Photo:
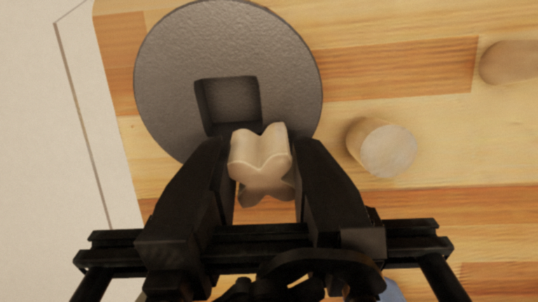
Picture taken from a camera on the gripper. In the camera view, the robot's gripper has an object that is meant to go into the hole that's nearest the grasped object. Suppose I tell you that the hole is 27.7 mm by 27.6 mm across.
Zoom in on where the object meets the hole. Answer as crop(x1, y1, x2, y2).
crop(160, 30, 350, 220)
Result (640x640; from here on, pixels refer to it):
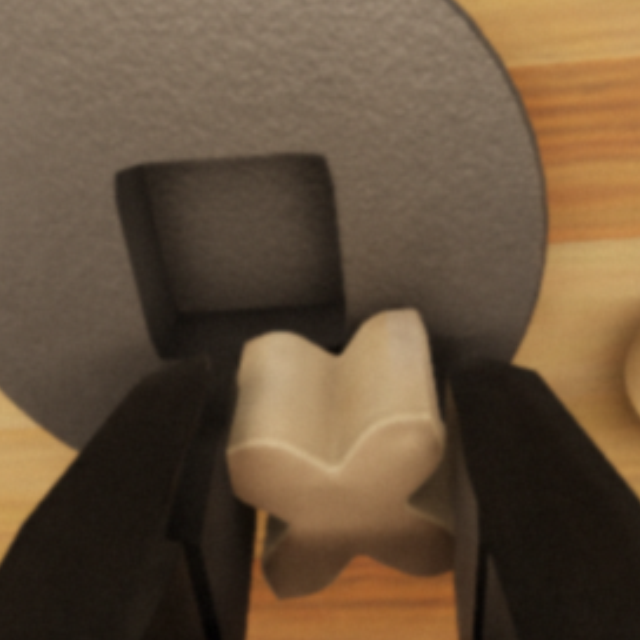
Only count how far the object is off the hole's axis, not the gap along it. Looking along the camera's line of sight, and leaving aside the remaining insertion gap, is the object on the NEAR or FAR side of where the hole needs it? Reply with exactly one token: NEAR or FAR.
FAR
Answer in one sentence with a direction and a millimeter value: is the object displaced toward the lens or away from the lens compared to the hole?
It is displaced 16.5 mm away from the lens.
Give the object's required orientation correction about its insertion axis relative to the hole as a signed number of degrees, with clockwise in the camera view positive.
8°
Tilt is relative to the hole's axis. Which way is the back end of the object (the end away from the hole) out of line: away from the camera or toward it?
Away from the camera
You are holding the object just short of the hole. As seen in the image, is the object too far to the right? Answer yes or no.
Yes
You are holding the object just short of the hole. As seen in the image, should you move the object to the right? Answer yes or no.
No
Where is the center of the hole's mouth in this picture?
[236, 263]
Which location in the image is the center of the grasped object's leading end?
[348, 394]
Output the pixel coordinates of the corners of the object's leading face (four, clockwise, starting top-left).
[238, 335], [421, 300], [448, 447], [286, 475]
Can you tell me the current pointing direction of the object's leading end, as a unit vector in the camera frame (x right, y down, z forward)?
[-0.01, -0.56, 0.83]
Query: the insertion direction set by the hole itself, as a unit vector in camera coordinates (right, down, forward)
[-0.02, -0.54, 0.84]
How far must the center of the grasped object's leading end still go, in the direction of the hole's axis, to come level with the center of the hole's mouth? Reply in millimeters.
2.1 mm
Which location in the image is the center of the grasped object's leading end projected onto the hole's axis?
[234, 269]
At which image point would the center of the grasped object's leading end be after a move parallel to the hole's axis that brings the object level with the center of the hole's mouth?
[348, 386]
